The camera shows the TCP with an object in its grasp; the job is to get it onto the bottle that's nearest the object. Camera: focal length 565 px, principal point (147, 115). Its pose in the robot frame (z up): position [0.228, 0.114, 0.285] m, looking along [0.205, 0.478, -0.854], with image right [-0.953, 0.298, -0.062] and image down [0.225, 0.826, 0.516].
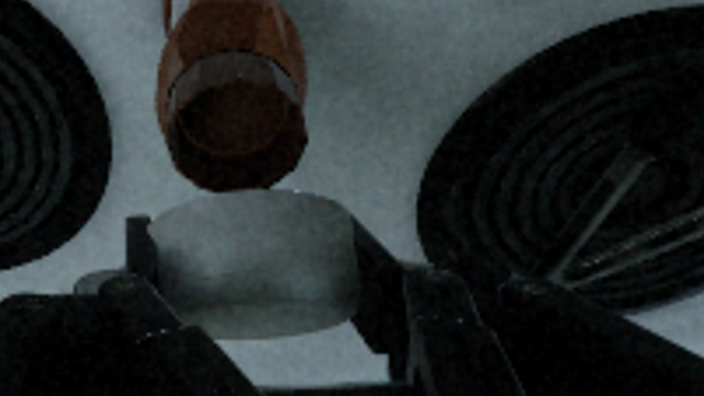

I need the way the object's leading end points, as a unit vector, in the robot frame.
[-0.06, -0.45, -0.89]

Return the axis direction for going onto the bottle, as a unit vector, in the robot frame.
[0.00, 0.00, -1.00]

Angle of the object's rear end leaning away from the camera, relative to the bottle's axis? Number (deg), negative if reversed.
27

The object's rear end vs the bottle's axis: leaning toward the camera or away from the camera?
away

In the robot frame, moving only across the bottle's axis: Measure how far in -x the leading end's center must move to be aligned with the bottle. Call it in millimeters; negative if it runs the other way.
0.5
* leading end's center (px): (246, 230)
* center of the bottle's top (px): (236, 140)
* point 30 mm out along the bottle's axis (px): (243, 197)
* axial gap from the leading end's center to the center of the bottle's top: 44.0 mm
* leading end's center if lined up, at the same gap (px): (248, 231)
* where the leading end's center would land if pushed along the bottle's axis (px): (234, 140)
